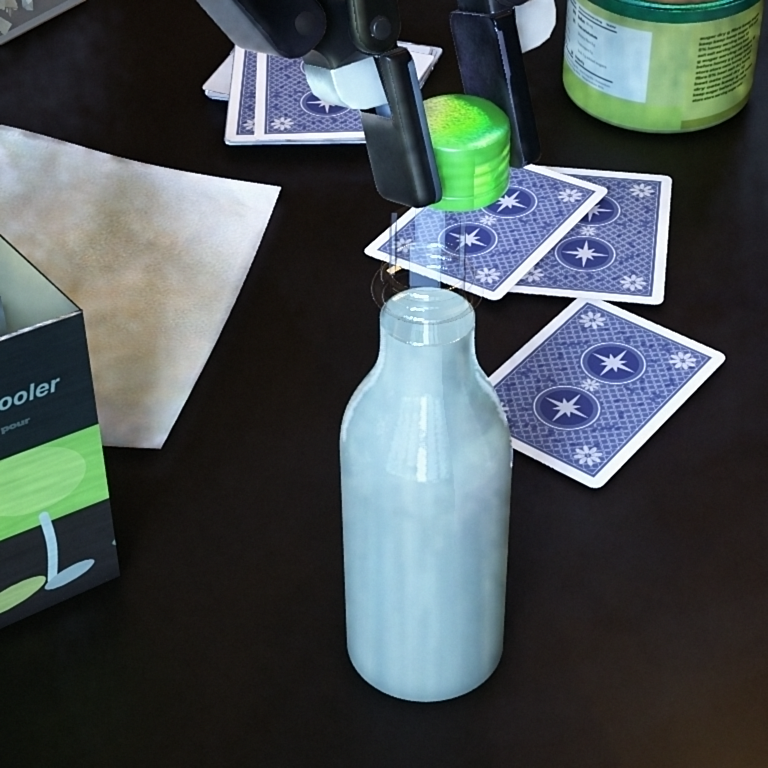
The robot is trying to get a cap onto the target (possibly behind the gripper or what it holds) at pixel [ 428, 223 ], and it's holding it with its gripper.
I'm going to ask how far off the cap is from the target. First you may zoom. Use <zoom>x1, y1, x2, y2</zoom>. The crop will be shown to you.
<zoom>320, 50, 590, 320</zoom>
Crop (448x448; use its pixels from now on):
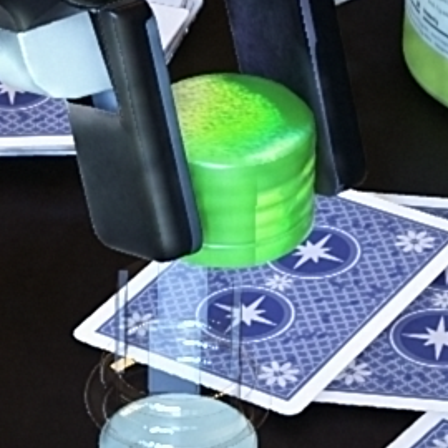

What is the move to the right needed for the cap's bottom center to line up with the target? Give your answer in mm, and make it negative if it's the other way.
-7

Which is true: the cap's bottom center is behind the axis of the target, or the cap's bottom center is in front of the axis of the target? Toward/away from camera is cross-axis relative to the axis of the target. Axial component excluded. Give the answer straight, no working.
in front

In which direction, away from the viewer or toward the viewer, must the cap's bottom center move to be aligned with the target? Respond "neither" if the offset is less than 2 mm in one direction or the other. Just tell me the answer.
away

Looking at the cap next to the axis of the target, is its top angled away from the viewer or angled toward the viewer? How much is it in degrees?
away, 0.7 degrees

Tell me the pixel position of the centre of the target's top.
(179, 288)

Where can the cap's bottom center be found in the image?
(226, 218)

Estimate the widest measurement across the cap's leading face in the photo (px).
176 px

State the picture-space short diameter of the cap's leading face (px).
98 px

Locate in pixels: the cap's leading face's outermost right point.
(314, 219)

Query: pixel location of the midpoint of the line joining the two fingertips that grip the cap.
(234, 214)

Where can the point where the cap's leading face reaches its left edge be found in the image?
(138, 218)

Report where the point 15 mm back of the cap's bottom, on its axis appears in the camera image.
(227, 131)

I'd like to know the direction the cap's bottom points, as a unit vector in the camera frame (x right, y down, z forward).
[0.02, 0.76, 0.65]

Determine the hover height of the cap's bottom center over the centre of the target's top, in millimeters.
19 mm

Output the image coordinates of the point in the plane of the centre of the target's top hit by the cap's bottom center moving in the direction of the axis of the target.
(224, 322)

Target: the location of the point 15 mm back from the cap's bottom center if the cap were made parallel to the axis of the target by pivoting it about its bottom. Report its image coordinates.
(227, 132)

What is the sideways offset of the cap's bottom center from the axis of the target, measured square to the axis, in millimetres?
11 mm
